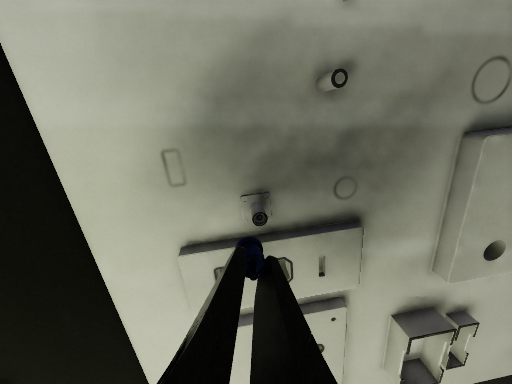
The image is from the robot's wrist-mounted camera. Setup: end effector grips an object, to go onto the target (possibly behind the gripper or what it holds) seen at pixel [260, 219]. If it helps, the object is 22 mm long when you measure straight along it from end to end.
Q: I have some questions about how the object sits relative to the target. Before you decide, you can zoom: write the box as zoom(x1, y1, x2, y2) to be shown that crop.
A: zoom(200, 210, 310, 320)
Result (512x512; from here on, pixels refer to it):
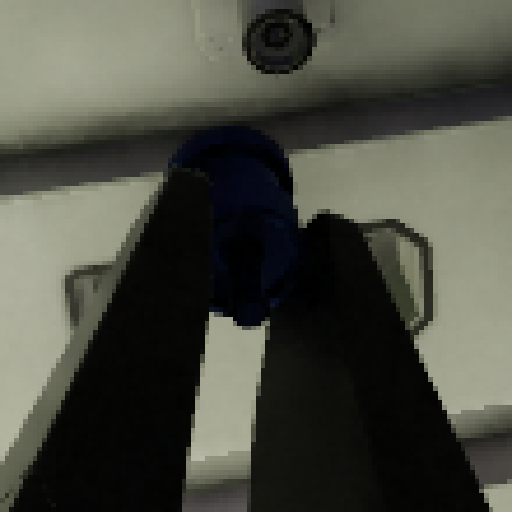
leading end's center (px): x=227, y=179
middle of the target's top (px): x=279, y=44
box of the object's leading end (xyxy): [163, 123, 290, 233]
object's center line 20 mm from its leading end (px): x=248, y=301
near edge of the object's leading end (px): x=214, y=125
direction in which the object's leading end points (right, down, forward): [-0.13, -0.33, 0.94]
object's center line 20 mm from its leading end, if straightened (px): x=246, y=302
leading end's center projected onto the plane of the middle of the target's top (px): x=222, y=146

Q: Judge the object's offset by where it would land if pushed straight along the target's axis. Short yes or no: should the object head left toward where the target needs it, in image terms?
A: No

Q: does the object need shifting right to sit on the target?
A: yes

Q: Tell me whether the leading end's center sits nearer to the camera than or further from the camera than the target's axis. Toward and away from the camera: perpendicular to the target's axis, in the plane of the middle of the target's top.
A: further

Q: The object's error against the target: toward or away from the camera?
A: Away

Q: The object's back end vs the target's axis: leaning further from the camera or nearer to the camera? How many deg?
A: 0°

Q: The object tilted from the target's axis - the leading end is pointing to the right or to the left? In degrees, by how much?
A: left, 1°
